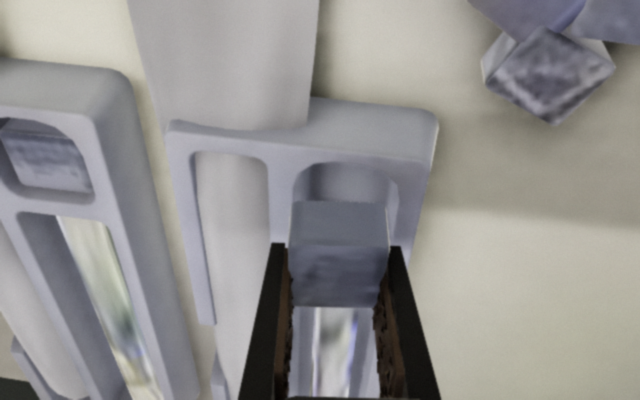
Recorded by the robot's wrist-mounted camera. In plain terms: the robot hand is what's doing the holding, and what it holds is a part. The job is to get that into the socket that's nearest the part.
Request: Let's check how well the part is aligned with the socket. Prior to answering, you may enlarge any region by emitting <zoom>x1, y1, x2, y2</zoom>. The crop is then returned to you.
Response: <zoom>210, 30, 500, 320</zoom>
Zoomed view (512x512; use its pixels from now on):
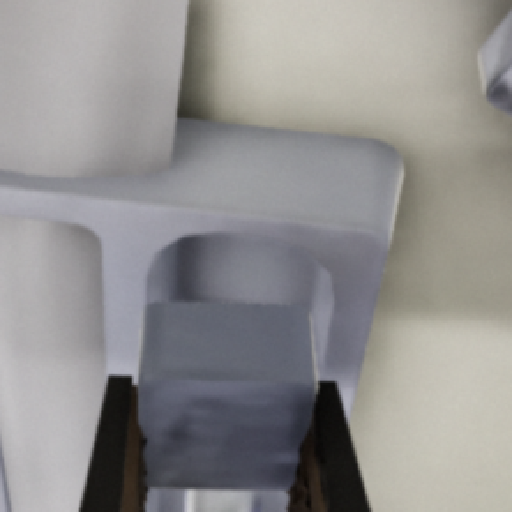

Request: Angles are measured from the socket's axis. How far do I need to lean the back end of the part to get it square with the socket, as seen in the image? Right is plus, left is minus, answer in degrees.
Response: -8°

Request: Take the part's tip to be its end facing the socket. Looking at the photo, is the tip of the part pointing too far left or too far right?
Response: It's pointing too far left.

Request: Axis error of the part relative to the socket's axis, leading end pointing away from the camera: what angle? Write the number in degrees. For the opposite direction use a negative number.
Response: -5

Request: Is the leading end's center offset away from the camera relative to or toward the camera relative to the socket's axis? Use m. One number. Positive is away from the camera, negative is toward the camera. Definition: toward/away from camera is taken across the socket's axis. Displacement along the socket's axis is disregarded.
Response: -0.017

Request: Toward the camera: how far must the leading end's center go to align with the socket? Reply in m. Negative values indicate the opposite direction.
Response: -0.017

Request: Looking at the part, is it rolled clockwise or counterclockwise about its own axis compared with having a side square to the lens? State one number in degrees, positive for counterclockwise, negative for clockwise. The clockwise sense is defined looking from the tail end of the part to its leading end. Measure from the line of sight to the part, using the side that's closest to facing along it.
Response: -4
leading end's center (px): (221, 357)
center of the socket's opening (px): (237, 319)
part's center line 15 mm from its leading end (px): (223, 429)
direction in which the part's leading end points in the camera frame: [0.01, -0.74, 0.67]
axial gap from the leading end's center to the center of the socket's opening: 0.028 m
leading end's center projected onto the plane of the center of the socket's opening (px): (238, 256)
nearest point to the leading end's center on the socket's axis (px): (222, 421)
